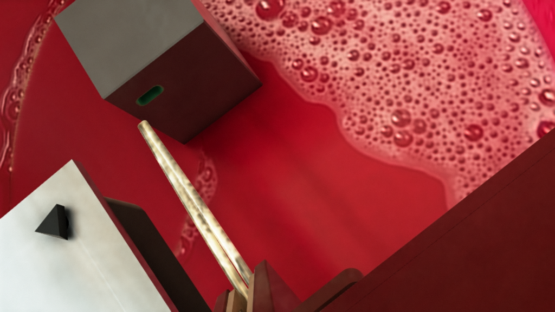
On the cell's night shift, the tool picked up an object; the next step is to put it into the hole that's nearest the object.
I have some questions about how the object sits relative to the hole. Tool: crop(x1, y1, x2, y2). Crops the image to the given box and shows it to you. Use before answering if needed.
crop(40, 40, 210, 210)
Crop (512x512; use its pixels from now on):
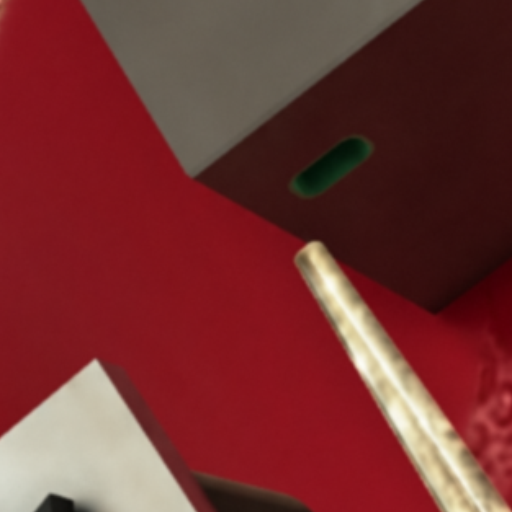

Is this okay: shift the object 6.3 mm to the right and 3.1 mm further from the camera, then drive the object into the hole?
Not yet. Tilt the object's back end 7° further from the camera, pivoting on its leading end. Then make that move, and guide it straight in.

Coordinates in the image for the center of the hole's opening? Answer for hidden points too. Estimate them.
(331, 167)

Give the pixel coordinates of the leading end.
(306, 249)

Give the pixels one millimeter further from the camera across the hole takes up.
5.0

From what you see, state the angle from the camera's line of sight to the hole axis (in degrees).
61°

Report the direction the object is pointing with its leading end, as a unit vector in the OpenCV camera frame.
[-0.54, -0.72, 0.43]

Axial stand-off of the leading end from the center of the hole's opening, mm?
8.0 mm

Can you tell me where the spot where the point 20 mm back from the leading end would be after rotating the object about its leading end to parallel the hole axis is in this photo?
(409, 414)

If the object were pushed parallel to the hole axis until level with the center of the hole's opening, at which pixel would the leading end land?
(267, 186)
